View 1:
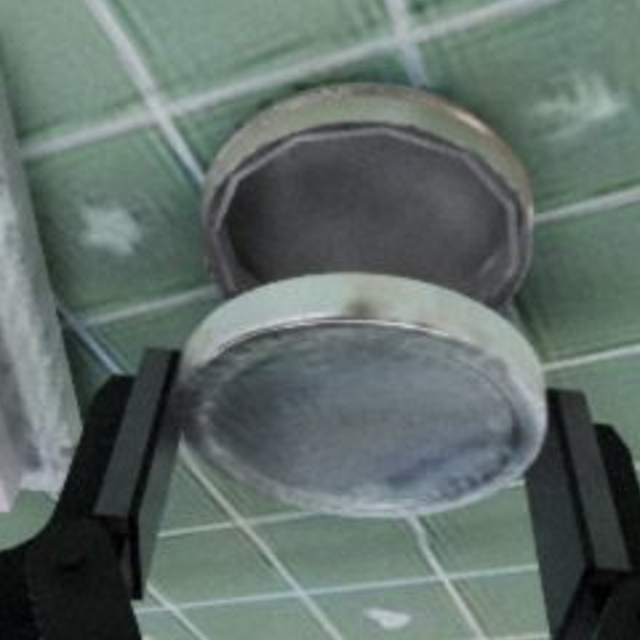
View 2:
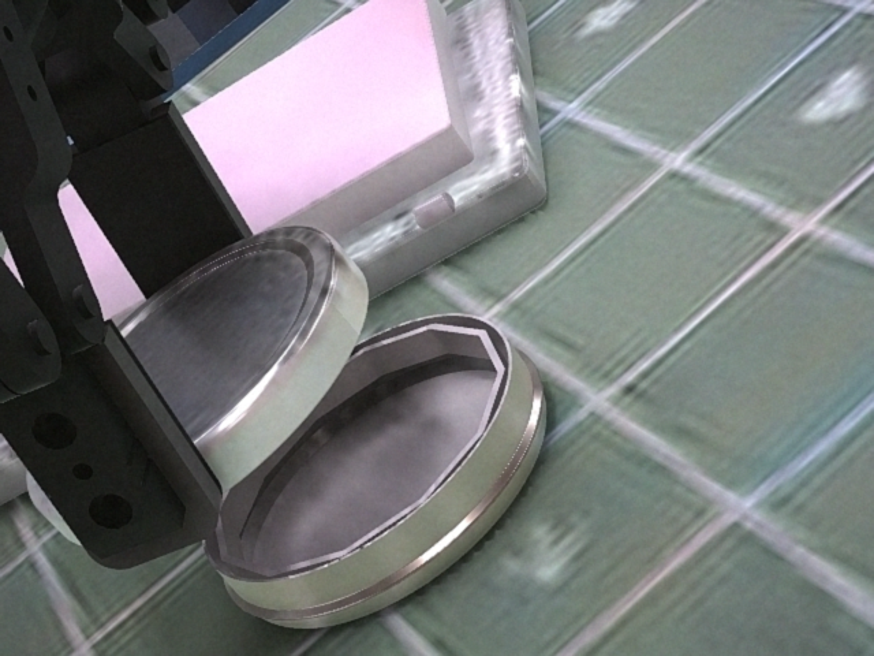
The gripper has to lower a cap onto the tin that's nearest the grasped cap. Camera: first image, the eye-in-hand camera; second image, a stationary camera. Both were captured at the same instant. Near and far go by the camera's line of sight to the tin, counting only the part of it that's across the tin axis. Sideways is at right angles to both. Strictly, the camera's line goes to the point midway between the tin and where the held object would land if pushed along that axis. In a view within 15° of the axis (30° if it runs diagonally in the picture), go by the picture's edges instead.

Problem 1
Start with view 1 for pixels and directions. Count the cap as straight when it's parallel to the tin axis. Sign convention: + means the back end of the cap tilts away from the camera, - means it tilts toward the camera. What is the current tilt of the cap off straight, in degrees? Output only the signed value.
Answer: +2.9
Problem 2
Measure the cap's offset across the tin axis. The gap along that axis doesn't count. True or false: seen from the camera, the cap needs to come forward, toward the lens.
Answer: True
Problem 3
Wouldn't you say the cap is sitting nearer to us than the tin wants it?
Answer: No
